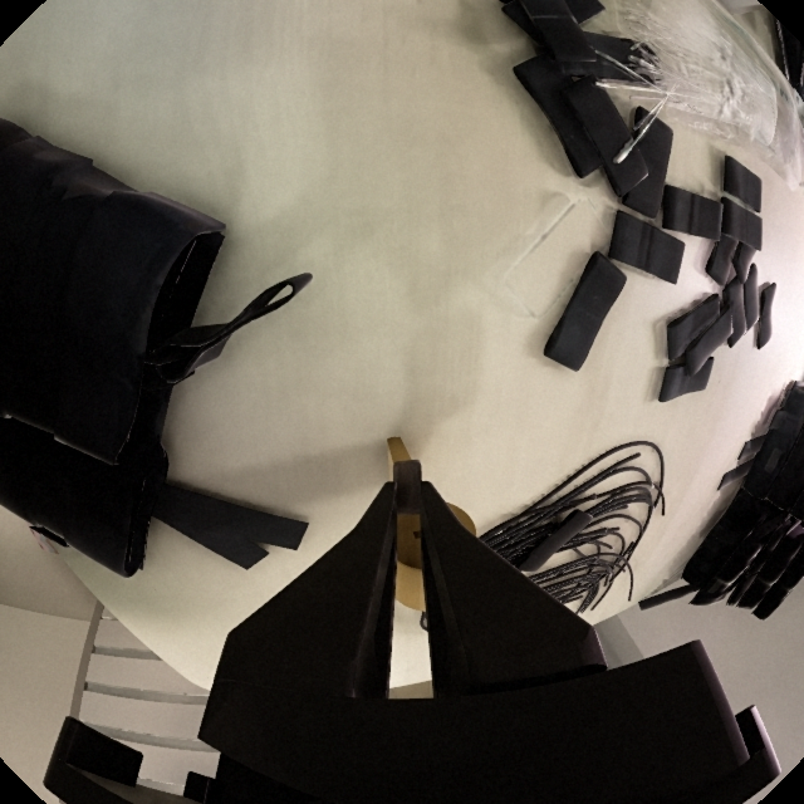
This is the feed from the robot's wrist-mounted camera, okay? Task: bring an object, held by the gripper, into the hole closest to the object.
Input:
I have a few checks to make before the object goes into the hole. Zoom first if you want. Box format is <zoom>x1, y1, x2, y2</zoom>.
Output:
<zoom>340, 430, 470, 560</zoom>
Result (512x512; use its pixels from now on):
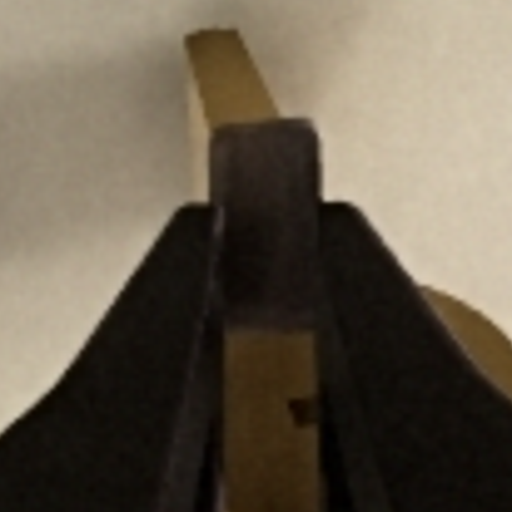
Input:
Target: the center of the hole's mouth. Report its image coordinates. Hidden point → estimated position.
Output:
x=353, y=401
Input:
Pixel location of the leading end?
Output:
x=268, y=329
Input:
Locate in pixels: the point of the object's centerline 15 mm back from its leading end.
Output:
x=262, y=180
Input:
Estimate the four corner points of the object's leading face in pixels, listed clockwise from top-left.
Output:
x=212, y=326, x=324, y=321, x=326, y=331, x=212, y=336
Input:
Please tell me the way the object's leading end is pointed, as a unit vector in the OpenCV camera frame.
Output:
[0.04, 0.92, 0.38]
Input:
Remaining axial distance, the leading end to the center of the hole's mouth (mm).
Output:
12.4 mm
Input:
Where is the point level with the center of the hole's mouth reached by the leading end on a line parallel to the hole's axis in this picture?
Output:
x=271, y=423
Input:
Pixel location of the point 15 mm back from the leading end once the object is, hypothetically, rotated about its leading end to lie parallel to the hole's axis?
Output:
x=265, y=195
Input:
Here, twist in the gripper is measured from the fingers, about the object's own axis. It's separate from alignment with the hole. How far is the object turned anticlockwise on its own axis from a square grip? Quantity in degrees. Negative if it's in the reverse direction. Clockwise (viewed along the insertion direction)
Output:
1
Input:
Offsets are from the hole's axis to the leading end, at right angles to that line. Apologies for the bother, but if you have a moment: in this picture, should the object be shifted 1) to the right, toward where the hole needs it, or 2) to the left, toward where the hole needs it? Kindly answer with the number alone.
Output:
1
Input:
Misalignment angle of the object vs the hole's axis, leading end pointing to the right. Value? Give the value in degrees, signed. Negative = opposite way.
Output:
1
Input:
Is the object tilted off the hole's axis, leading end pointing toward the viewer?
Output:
yes
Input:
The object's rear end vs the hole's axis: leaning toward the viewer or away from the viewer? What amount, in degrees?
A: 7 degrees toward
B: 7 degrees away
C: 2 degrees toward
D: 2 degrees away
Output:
B
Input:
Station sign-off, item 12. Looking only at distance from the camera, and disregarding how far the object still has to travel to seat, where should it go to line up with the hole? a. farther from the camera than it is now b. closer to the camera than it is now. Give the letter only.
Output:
a
